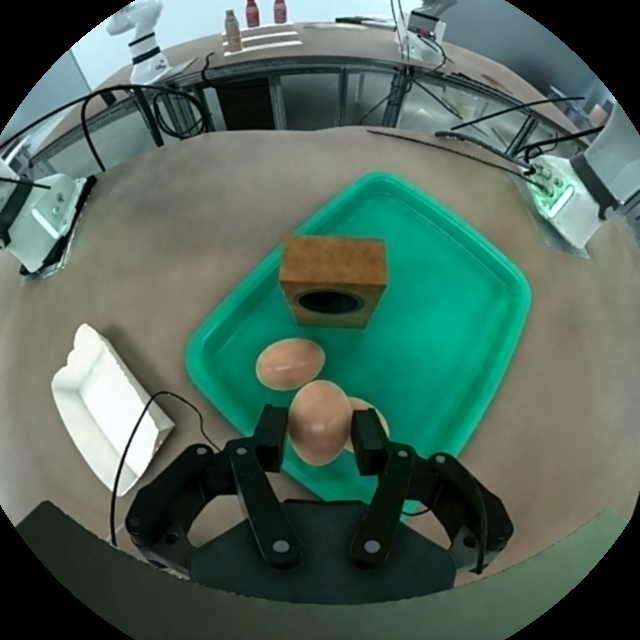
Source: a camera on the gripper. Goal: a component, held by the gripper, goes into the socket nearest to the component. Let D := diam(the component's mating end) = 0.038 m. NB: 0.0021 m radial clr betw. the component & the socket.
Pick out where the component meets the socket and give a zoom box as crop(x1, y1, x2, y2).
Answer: crop(180, 190, 500, 510)
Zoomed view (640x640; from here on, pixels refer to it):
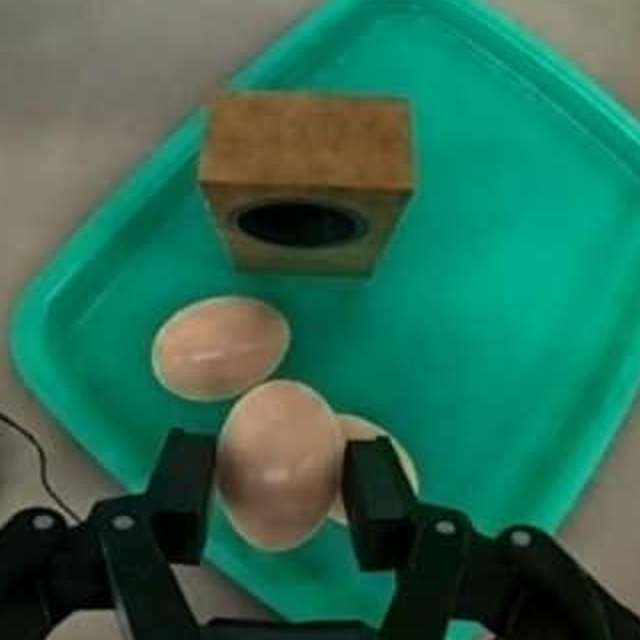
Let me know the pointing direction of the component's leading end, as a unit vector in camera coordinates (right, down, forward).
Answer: [0.08, -0.98, 0.18]
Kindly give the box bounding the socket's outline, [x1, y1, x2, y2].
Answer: [237, 203, 356, 246]
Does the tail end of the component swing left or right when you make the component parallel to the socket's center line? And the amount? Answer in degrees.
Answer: Right, 1 deg
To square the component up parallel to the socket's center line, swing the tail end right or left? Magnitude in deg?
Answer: Right, 1 deg
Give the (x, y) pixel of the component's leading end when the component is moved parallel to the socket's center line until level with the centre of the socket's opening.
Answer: (294,229)
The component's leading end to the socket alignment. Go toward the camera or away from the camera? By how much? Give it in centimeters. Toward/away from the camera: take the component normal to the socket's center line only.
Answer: Toward, 0.3 cm
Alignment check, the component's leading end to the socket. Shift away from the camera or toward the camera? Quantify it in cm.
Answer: Toward, 0.3 cm
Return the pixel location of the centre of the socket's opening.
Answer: (296,227)
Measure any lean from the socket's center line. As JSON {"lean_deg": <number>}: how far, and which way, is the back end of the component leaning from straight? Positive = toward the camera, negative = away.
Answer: {"lean_deg": -6}
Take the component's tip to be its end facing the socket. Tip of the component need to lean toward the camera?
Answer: No
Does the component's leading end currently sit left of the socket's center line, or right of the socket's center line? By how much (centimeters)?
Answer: Left, 0.1 cm
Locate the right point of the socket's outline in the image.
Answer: (356,230)
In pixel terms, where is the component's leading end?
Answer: (286,380)
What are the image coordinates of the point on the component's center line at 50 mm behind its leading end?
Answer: (274,522)
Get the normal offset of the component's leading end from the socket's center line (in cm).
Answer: 0.3 cm
